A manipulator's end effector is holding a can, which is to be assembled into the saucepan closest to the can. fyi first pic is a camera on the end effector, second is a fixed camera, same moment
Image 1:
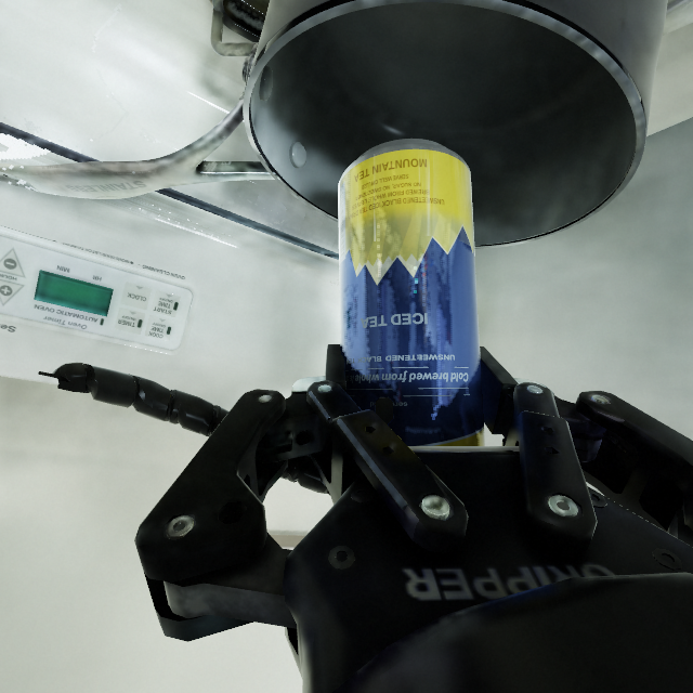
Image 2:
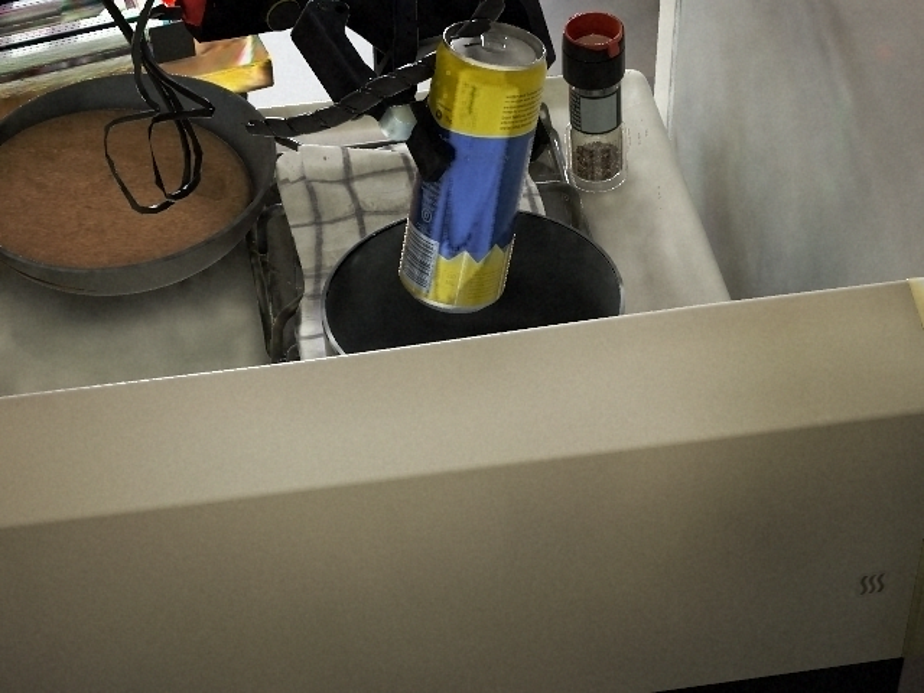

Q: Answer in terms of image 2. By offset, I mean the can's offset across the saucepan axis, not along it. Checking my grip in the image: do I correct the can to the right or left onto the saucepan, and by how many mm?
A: Right, 12 mm
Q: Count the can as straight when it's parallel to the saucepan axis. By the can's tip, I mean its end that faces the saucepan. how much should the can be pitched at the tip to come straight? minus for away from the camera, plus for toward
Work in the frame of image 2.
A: -8.7°
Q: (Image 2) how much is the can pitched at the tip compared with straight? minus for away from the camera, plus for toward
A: +8.7°
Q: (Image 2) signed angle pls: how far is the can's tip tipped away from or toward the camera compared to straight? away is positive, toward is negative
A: -8.7°
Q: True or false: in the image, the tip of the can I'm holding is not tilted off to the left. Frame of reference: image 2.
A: False
